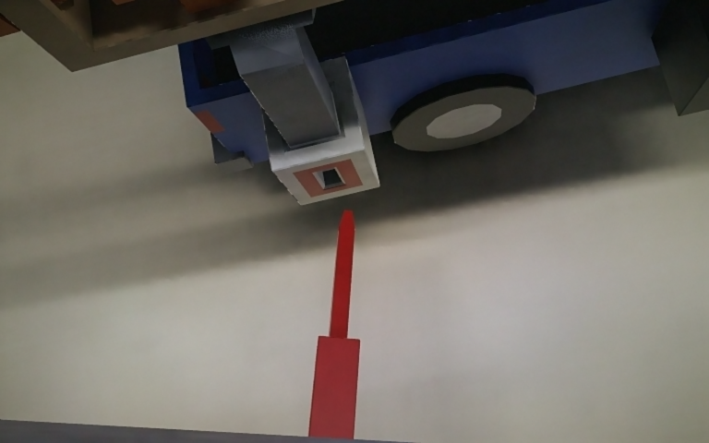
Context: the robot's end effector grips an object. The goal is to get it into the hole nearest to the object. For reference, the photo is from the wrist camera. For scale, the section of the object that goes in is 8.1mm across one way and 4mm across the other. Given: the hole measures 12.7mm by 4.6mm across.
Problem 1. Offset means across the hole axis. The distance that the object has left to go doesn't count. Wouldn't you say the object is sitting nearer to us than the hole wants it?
No
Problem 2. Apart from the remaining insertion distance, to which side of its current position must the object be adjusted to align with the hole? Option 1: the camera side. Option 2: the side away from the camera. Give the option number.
1
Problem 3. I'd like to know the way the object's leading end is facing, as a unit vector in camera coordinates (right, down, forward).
[0.07, -0.88, 0.48]
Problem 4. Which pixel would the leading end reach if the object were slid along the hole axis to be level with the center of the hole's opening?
(341, 185)
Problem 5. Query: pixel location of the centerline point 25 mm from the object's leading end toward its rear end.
(339, 307)
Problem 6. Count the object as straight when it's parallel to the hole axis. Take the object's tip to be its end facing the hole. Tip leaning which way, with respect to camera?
Away from the camera.
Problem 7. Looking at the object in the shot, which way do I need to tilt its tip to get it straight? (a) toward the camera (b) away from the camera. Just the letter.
a
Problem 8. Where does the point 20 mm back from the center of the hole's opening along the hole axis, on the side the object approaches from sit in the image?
(344, 256)
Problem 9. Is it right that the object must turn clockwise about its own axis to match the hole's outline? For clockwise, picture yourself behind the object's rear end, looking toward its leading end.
no
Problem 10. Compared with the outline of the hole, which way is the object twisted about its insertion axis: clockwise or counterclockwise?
It's twisted clockwise.
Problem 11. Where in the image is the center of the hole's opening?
(329, 178)
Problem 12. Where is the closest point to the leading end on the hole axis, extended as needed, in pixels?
(335, 209)
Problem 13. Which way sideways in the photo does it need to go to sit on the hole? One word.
left
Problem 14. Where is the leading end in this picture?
(347, 215)
